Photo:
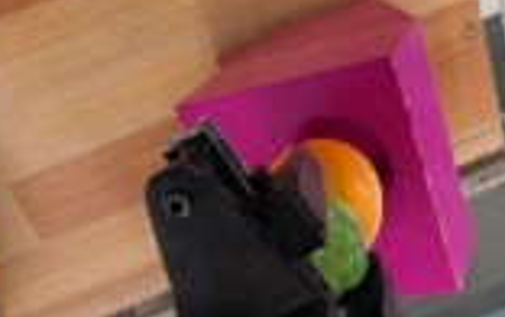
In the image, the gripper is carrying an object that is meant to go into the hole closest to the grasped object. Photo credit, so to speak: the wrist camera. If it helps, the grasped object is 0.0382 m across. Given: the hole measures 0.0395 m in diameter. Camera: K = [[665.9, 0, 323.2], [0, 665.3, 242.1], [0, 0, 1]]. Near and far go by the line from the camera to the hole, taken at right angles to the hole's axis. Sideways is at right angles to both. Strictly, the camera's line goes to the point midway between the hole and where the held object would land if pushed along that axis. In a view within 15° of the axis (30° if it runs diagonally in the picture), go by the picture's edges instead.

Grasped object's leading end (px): [323, 191]
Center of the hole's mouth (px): [338, 169]
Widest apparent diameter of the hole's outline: 114 px
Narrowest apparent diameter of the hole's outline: 95 px
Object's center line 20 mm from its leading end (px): [320, 220]
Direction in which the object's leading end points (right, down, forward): [0.05, -0.50, 0.86]
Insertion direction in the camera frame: [0.30, -0.56, 0.77]
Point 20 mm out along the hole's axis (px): [320, 198]
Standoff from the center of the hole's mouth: 15.0 mm
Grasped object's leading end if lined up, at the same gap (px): [325, 191]
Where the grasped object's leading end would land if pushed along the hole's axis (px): [336, 169]

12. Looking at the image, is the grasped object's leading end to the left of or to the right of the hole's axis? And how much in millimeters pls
0.4 mm left

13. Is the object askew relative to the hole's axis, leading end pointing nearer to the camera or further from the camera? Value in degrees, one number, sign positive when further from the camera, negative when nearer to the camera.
12

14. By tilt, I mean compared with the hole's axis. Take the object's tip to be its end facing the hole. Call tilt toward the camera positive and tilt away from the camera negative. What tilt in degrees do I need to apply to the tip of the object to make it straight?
+12°

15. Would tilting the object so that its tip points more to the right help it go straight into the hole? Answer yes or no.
yes

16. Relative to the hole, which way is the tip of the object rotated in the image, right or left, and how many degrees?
Left, 11 degrees
